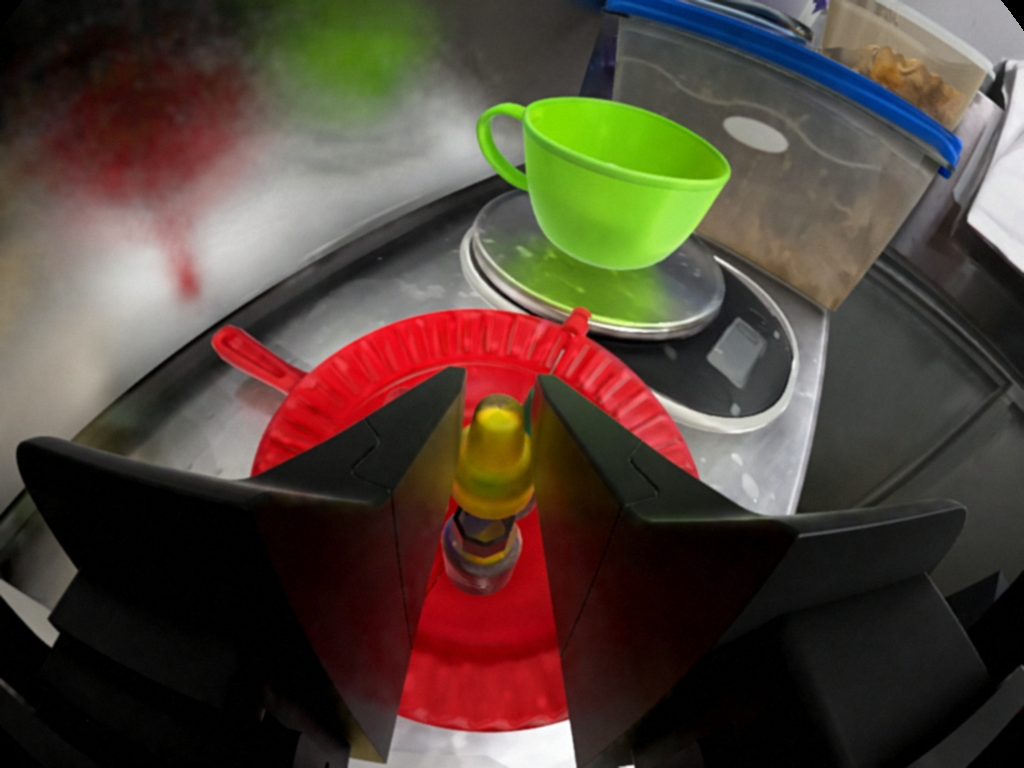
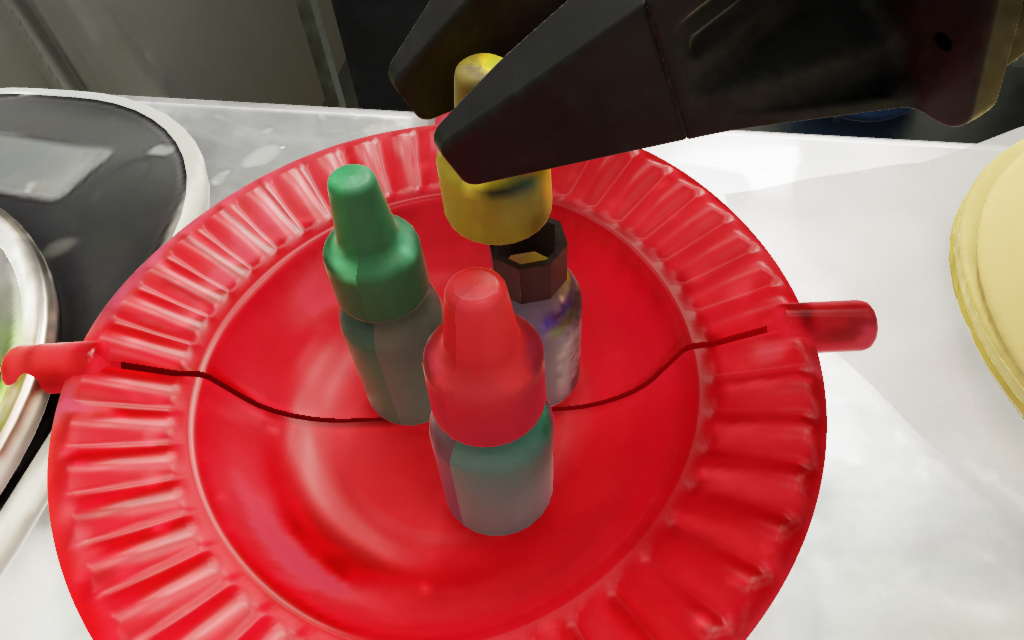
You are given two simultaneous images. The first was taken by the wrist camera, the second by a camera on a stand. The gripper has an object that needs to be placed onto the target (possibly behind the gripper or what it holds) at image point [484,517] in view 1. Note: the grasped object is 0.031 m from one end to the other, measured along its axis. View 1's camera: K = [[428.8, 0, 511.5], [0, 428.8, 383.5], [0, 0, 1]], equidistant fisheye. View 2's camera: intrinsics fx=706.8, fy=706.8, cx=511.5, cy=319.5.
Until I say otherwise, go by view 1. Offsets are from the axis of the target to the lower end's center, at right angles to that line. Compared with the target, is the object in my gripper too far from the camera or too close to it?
It's too far from the camera.

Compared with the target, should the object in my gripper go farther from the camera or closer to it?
It should go closer to the camera.
